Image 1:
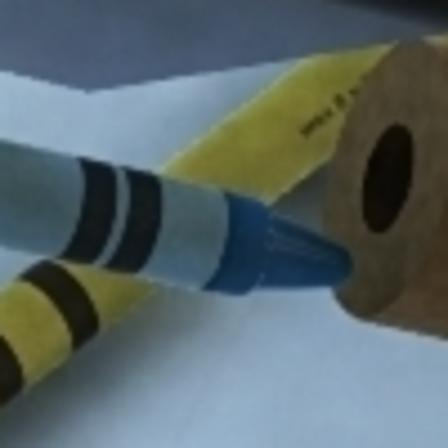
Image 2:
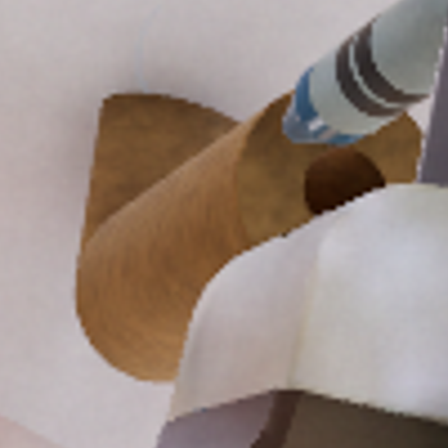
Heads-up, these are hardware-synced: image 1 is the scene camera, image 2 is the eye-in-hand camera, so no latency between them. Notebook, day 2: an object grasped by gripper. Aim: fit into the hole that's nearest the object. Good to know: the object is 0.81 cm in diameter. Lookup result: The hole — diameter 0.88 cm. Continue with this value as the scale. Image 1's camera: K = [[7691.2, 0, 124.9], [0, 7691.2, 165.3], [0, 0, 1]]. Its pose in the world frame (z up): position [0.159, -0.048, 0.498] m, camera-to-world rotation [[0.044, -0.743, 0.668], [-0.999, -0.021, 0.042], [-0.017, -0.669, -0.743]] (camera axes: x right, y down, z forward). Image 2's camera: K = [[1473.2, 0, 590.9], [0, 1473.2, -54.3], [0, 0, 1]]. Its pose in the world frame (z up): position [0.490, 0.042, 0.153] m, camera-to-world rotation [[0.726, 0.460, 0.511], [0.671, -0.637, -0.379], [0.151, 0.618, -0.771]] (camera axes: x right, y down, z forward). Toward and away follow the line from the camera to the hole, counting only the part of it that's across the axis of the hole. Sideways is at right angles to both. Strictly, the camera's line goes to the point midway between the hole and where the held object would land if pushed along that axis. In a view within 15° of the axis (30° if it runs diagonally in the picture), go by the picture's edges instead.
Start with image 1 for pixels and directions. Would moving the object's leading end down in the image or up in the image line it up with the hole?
Up
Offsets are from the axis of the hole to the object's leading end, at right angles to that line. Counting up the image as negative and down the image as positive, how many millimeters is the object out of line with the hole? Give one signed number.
+7.5 mm
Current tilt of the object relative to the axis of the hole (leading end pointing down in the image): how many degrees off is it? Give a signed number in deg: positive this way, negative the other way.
-0.3
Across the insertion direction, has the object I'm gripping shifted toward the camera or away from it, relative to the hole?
It has shifted toward the camera.
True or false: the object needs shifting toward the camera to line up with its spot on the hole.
False
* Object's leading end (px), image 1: [350, 269]
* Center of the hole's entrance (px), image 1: [387, 178]
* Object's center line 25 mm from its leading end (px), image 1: [57, 206]
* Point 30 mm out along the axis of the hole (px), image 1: [38, 97]
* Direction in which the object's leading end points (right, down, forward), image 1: [0.90, 0.20, 0.40]
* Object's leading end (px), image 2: [295, 129]
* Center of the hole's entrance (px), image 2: [345, 191]
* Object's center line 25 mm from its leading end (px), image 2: [415, 47]
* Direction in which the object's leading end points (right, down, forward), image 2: [-0.55, 0.36, 0.76]
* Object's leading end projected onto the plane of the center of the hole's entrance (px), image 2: [283, 136]
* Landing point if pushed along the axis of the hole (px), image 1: [381, 276]
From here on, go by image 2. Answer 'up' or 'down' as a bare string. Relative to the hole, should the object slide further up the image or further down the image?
down
